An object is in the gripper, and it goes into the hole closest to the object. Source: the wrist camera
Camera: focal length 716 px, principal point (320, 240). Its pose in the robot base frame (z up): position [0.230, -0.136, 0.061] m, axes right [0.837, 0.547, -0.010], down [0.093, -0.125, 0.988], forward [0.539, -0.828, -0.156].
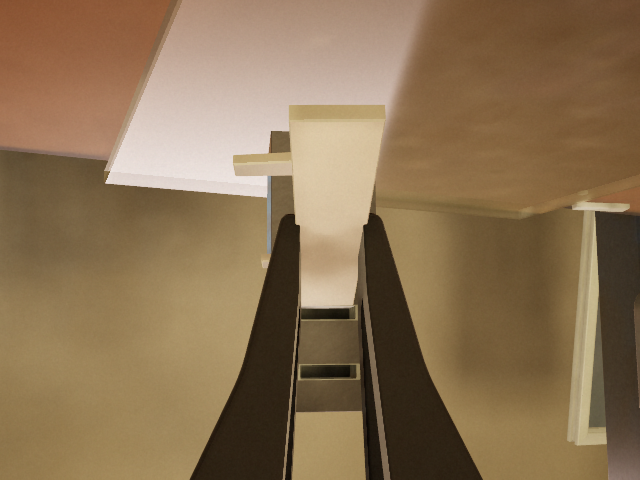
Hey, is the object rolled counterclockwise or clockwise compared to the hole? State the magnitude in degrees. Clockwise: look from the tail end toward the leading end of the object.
Clockwise, 1 deg
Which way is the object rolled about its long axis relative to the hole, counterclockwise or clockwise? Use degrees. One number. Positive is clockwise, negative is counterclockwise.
+1
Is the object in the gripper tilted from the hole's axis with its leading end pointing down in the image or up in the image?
Down
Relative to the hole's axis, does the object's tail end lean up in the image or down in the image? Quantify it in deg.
Up, 13 deg
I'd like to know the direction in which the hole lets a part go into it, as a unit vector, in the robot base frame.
[0.46, -0.89, 0.00]
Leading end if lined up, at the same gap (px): (328, 312)
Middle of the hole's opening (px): (327, 312)
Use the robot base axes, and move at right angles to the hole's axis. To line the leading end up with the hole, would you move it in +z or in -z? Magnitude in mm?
+z, 2.8 mm
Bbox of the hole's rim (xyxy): [299, 305, 355, 319]
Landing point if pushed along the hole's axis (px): (326, 301)
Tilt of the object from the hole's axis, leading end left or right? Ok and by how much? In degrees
Right, 6 deg
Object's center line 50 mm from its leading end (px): (328, 218)
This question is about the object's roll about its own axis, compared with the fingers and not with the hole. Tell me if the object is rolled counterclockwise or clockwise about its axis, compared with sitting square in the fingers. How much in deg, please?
Counterclockwise, 1 deg
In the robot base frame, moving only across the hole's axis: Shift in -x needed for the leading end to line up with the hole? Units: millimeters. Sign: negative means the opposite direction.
-0.3
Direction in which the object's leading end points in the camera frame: [0.00, 0.38, 0.93]
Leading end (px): (326, 300)
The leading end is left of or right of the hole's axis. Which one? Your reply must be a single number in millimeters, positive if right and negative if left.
-0.3
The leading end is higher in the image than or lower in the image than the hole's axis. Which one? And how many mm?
Higher, 2.8 mm
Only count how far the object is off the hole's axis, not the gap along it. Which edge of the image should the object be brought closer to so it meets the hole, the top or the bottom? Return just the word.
bottom
